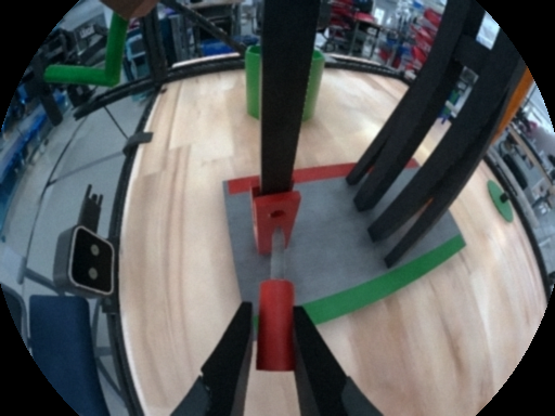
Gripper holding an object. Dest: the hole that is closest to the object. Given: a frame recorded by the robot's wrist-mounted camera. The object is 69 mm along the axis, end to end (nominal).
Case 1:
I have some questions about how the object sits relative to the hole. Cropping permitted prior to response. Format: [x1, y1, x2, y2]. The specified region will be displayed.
[230, 210, 340, 320]
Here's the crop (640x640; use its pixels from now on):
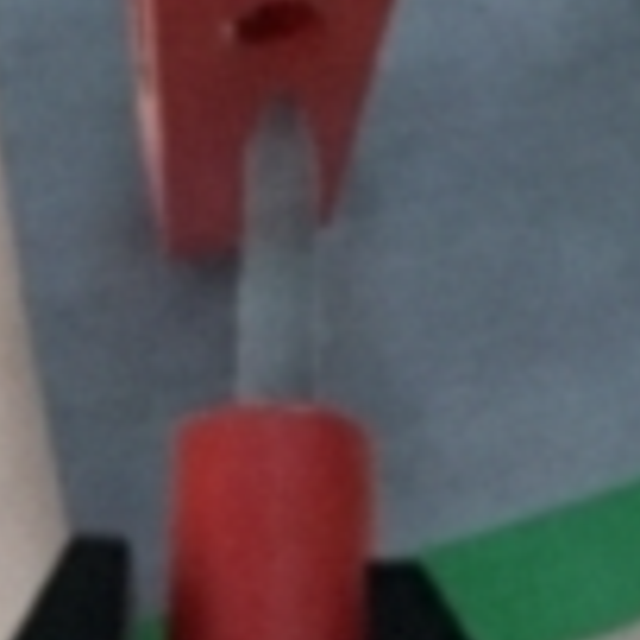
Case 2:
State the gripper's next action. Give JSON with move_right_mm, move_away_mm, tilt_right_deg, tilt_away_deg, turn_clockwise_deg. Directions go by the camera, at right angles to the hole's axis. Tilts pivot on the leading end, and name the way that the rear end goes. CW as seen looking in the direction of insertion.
{"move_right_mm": 1.1, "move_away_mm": -5.3, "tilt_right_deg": 13, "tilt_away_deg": 17, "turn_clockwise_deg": 0}
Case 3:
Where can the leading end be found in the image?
(283,96)
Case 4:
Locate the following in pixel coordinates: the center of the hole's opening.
(276,29)
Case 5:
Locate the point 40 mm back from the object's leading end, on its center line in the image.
(273,531)
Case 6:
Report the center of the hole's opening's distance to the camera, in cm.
10.0 cm
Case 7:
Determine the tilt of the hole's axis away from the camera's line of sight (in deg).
62.1 degrees
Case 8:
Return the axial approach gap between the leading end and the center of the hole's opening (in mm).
3.9 mm
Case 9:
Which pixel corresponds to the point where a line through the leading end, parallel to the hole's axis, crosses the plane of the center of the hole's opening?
(272,59)
